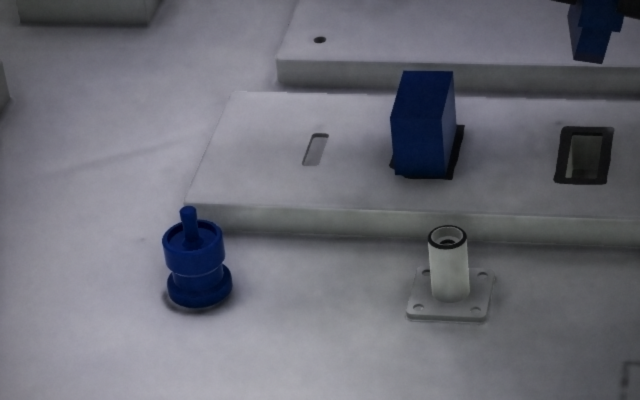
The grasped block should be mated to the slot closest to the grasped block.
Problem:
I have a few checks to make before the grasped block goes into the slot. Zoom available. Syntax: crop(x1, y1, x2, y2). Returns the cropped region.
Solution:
crop(330, 0, 640, 310)
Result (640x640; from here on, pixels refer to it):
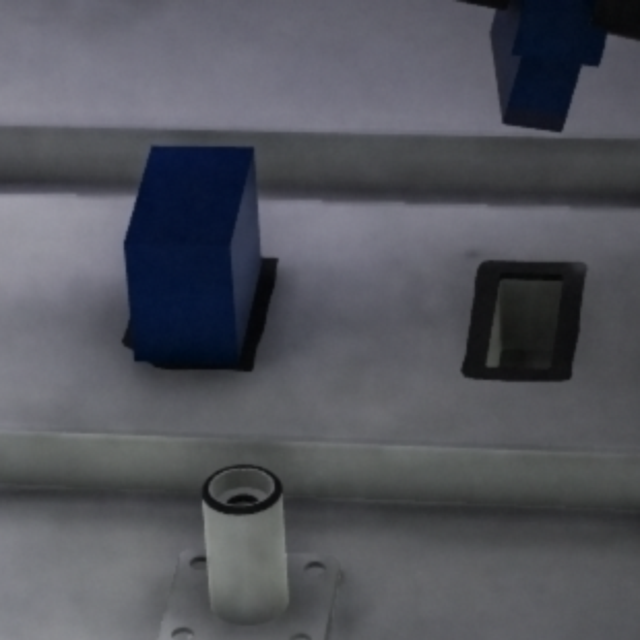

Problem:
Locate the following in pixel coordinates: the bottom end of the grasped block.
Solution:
[525, 81]

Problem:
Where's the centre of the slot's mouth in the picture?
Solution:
[524, 319]

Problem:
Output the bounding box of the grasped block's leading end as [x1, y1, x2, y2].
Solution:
[489, 31, 562, 132]

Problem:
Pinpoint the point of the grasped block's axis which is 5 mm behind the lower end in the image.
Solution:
[536, 43]

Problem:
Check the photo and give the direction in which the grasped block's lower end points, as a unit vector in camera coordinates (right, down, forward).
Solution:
[-0.15, 0.78, 0.61]

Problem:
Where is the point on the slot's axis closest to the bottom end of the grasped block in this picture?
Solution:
[521, 80]

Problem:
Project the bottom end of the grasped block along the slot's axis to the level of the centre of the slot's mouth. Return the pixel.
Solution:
[528, 320]

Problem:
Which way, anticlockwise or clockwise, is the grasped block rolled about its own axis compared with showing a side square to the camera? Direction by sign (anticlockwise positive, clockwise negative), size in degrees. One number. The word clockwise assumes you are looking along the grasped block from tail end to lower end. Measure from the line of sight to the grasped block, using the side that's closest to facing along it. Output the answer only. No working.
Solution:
13.2

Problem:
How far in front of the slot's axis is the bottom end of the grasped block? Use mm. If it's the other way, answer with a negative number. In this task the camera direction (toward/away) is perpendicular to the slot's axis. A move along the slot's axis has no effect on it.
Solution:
0

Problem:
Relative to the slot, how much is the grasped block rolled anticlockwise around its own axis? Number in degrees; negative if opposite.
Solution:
9.7

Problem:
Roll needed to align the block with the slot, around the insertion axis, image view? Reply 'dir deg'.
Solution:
cw 9.7

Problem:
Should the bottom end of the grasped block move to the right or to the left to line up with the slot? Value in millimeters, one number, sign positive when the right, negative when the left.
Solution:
0

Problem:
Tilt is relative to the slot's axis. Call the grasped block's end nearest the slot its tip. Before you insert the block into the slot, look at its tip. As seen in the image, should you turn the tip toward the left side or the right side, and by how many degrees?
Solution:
The right side, 14.2 degrees

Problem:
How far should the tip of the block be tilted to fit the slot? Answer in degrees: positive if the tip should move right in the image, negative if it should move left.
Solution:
+14.2°
